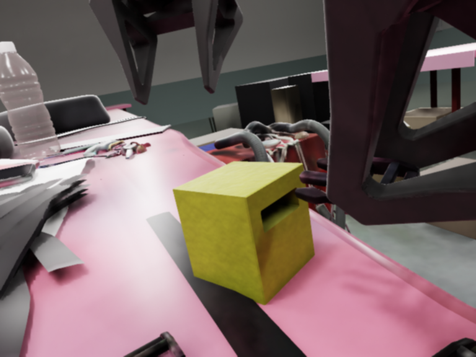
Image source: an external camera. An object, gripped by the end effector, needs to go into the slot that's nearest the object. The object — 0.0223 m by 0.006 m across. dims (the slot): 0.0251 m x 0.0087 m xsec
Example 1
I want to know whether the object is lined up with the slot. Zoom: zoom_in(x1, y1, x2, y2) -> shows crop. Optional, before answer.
zoom_in(200, 80, 380, 260)
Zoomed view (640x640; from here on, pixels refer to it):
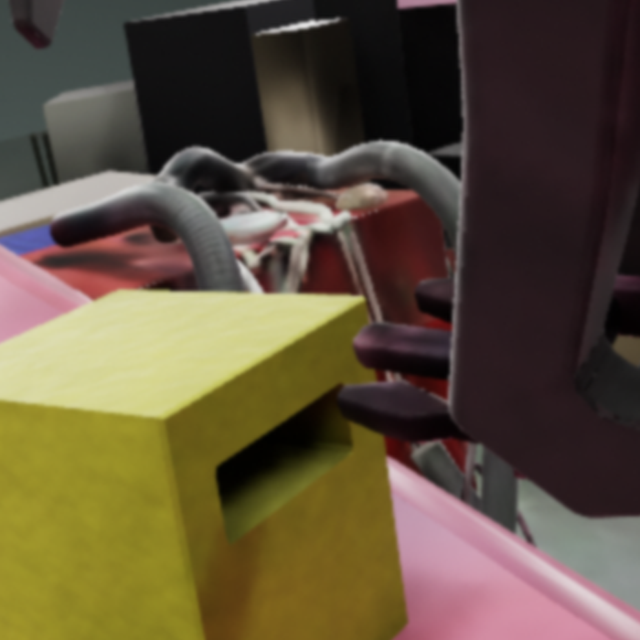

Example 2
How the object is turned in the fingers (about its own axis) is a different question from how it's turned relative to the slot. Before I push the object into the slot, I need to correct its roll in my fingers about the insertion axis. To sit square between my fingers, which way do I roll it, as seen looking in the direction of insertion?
Clockwise

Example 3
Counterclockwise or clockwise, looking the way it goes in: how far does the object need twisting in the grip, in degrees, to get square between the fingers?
clockwise, 2 degrees

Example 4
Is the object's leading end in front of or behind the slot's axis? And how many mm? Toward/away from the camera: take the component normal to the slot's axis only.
In front, 3.6 mm

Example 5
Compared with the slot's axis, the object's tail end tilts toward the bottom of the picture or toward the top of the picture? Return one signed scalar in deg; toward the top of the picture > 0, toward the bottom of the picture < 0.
-4

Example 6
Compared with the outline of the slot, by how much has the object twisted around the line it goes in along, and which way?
Anticlockwise, 21°.

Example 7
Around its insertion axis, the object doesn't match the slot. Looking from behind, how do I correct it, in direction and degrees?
Clockwise by 21°
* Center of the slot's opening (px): (289, 459)
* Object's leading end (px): (361, 343)
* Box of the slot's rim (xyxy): [214, 380, 353, 547]
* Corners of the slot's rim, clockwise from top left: (214, 467), (343, 380), (353, 451), (228, 547)
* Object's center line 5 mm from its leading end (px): (406, 349)
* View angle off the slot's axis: 57°
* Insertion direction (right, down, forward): [-0.75, -0.05, 0.65]
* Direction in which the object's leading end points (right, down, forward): [-0.75, -0.12, 0.65]
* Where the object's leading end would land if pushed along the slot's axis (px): (281, 339)
